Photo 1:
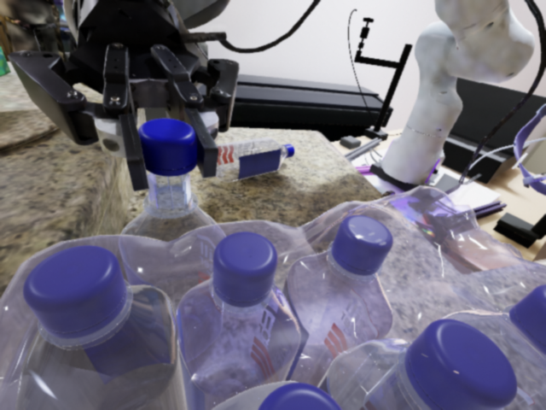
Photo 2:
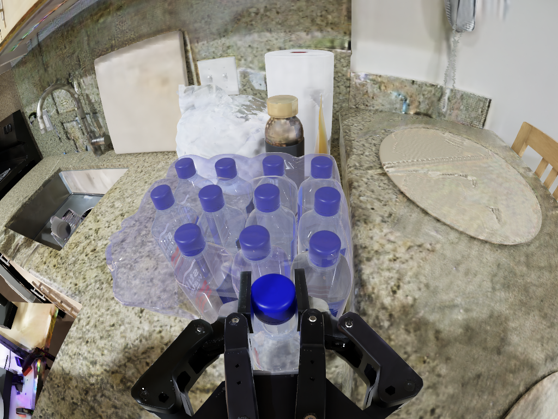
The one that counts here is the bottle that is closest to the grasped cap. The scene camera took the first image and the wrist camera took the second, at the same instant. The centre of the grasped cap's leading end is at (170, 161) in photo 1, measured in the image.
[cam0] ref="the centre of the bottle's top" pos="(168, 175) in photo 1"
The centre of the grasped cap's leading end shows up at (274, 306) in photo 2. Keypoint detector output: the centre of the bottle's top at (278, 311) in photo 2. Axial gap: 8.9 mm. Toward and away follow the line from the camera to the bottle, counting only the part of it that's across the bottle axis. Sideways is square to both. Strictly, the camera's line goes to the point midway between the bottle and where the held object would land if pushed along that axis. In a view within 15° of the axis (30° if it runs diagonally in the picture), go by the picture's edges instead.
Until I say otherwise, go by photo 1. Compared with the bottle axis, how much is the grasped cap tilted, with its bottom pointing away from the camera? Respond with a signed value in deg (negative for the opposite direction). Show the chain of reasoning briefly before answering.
If it were straight, the grasped cap would be seen about 63° from end-on
It's seen about 57° from end-on
Its upper end leans 63 - 57 = 6° toward the camera, so its bottom points away from the camera
Answer: +6
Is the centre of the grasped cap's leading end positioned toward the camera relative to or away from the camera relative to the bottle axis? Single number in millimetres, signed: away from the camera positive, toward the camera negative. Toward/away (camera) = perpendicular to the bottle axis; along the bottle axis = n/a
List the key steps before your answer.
Photo 1: bottom at (170, 161), bottle at (168, 175)
Photo 2: bottom at (274, 306), bottle at (278, 311)
Let g be the gap along the axis, d the offset away from photo 1's camera, and s the offset to the right in photo 1
s ≈ 1.7 mm
In photo 1 it looks 7.8 mm out along the axis: 0.86 g + 0.5 d = 7.8
In photo 2 it looks 3.8 mm out along the axis: 0.41 g - 0.89 d + 0.2 s = 3.8
Solving: g = 8.9 mm, d = 0.2 mm
Answer: +0.2
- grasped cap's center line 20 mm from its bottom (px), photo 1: (167, 129)
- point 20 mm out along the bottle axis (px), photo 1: (165, 143)
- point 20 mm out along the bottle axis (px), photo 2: (276, 298)
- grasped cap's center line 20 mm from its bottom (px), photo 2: (272, 289)
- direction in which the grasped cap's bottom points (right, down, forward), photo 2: [0.06, 0.80, 0.60]
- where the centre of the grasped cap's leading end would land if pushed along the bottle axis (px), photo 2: (275, 311)
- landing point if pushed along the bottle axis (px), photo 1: (171, 175)
